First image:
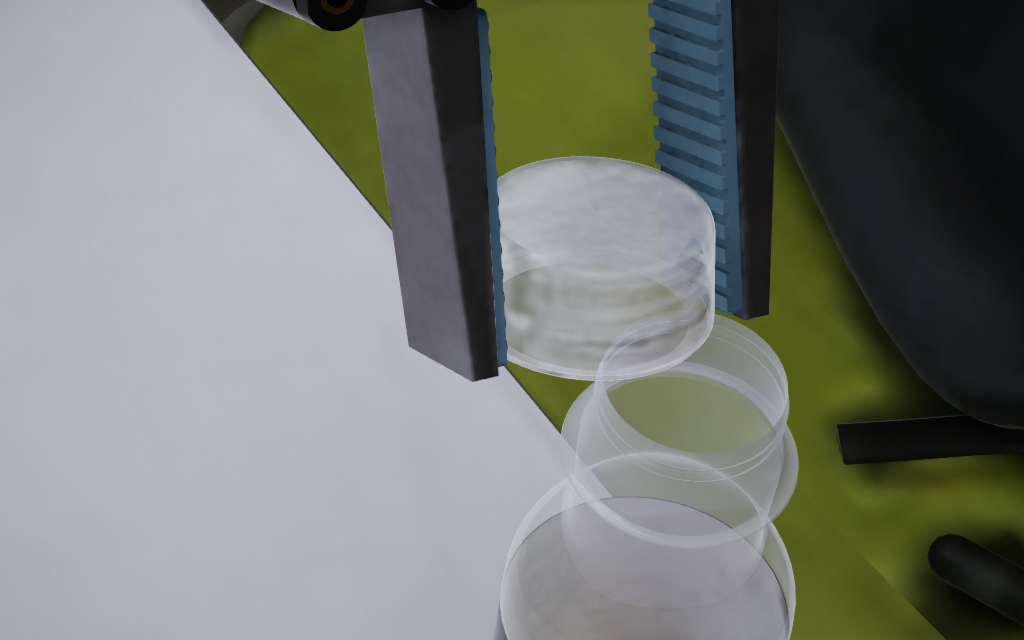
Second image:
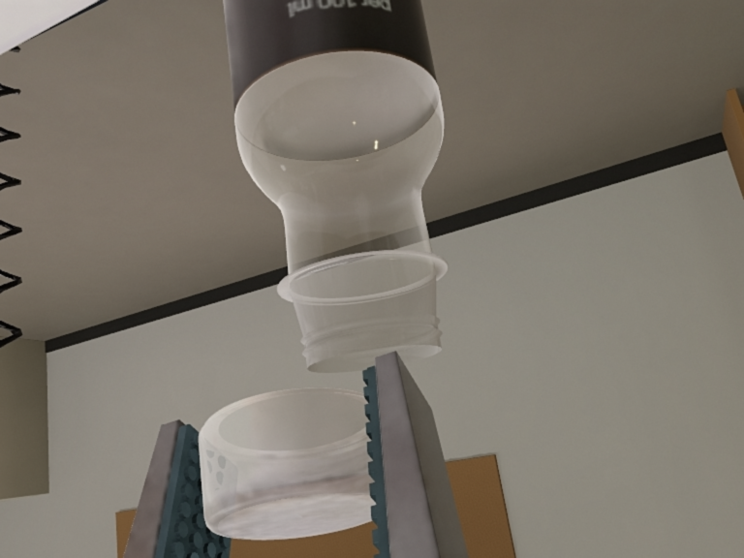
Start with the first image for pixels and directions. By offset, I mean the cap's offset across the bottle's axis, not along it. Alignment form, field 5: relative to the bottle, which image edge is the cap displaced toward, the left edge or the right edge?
Left edge

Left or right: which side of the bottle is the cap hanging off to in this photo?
left

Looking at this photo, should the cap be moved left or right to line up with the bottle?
It should be moved right.

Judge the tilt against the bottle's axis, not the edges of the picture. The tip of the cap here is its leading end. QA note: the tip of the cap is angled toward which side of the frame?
Right

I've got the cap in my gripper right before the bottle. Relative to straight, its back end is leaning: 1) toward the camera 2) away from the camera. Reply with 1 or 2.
2

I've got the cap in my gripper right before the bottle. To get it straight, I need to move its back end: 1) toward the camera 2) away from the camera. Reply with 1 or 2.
1
